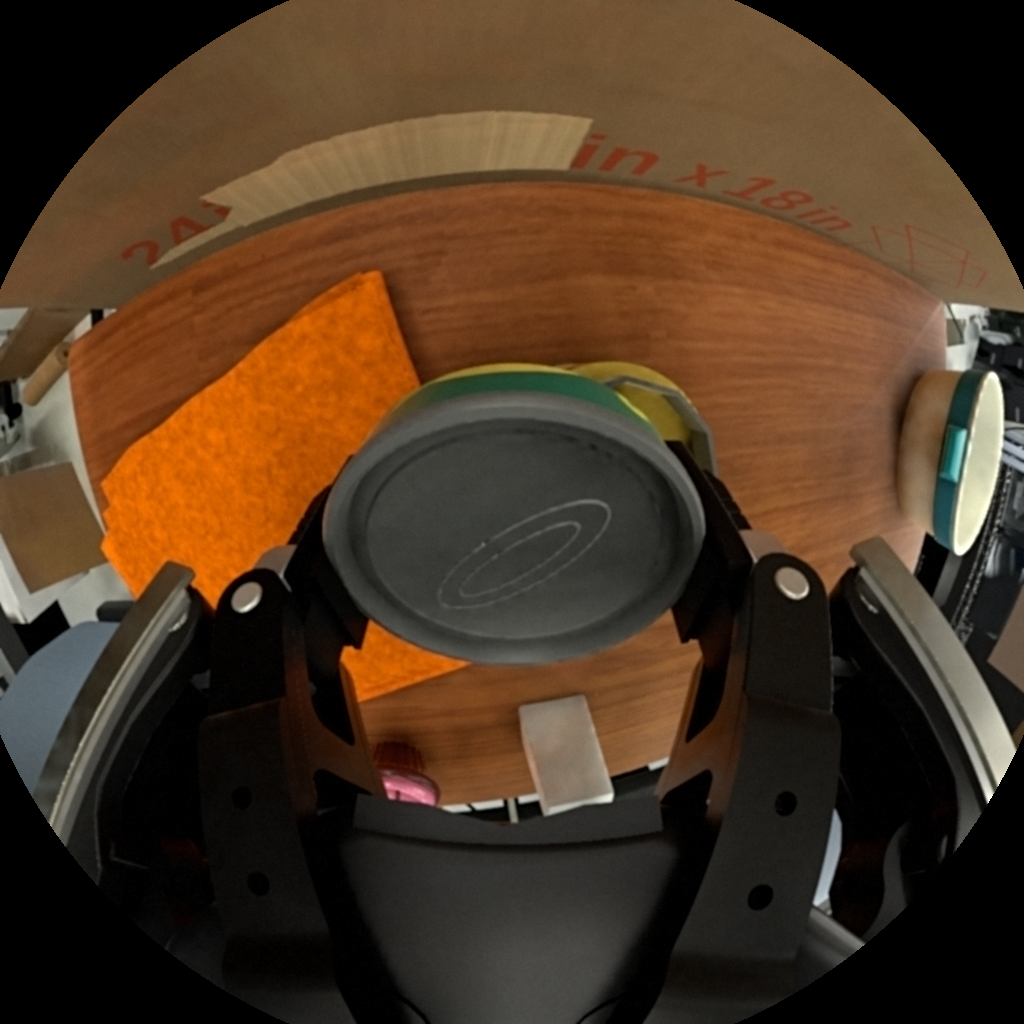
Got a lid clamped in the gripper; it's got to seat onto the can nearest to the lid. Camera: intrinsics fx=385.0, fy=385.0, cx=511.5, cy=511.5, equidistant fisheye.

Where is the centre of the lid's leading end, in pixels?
(513, 524)
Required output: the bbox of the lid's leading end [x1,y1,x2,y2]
[351, 363, 675, 615]
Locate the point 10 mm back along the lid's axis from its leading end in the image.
(513, 564)
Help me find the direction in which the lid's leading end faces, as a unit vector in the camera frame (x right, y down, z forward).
[0.00, -0.66, 0.75]
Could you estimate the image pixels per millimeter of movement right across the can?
3.6
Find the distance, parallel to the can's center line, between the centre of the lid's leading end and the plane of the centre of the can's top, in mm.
15.7 mm
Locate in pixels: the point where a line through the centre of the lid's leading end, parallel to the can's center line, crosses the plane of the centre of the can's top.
(504, 498)
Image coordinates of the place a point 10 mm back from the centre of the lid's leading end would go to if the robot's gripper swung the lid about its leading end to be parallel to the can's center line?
(522, 546)
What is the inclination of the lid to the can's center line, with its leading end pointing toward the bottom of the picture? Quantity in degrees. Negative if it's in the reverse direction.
-21
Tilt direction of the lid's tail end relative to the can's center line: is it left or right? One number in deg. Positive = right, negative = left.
-8
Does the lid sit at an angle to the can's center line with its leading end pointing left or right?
right
